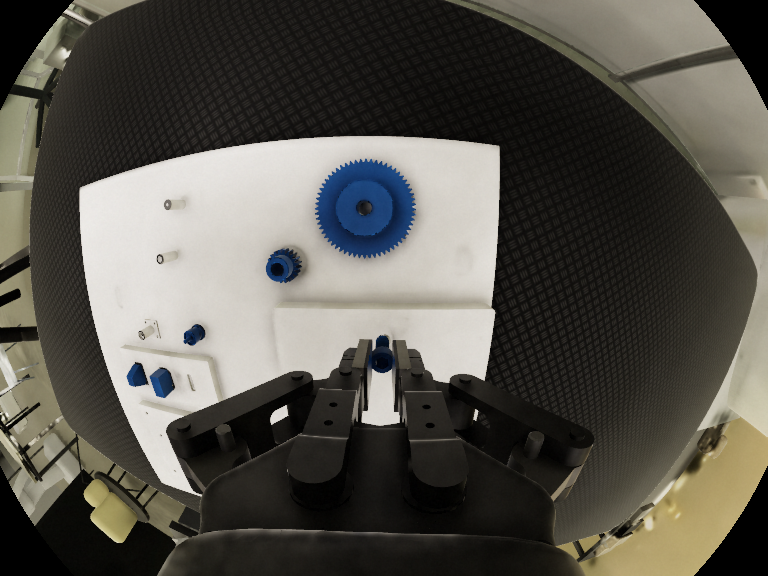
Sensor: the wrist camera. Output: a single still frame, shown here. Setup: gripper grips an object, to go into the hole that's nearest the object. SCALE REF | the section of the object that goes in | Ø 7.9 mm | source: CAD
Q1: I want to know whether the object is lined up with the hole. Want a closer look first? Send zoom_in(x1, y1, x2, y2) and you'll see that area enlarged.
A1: zoom_in(340, 290, 440, 390)
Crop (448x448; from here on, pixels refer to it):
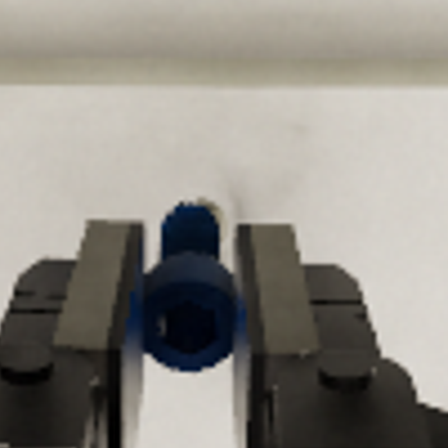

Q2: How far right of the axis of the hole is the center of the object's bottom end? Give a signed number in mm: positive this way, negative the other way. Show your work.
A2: Leading end at (189, 228), hole at (197, 227)
Gap along the axis ≈ 15.3 mm
Pushed straight in, it lands at (188, 184)
Its miss has a component of 7.0 px left
Scale that way ≈ 6.82 px/mm
Offset = 7.0 / 6.82 = 1.0 mm
Answer: -1.0

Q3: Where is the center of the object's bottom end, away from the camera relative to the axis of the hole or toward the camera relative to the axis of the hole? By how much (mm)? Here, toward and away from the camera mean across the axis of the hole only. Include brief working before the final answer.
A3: Leading end at (189, 228), hole at (197, 227)
Gap along the axis ≈ 15.3 mm
Pushed straight in, it lands at (188, 184)
Its miss has a component of 42.5 px toward the camera
Scale that way ≈ 6.22 px/mm
Offset = 42.5 / 6.22 = 6.8 mm
Answer: Toward, 6.8 mm

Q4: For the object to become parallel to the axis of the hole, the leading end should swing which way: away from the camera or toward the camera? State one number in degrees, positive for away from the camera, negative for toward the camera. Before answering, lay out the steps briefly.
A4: Leading end at (189, 228)
20 mm back along its center line: (189, 297)
If it were straight, that would be at (192, 296)
The difference has a component of 0.7 px away from the camera
At about 7.28 px/mm, that's 0.7 / 7.28 = 0.1 mm
Its tail end leans asin(0.1 / 20) = 0° that way
Answer: 0

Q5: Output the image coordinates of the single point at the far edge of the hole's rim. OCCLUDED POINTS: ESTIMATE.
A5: (198, 254)

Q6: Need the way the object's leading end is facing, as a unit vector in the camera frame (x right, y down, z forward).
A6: [0.00, -0.25, 0.97]

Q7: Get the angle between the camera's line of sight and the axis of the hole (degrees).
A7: 24°
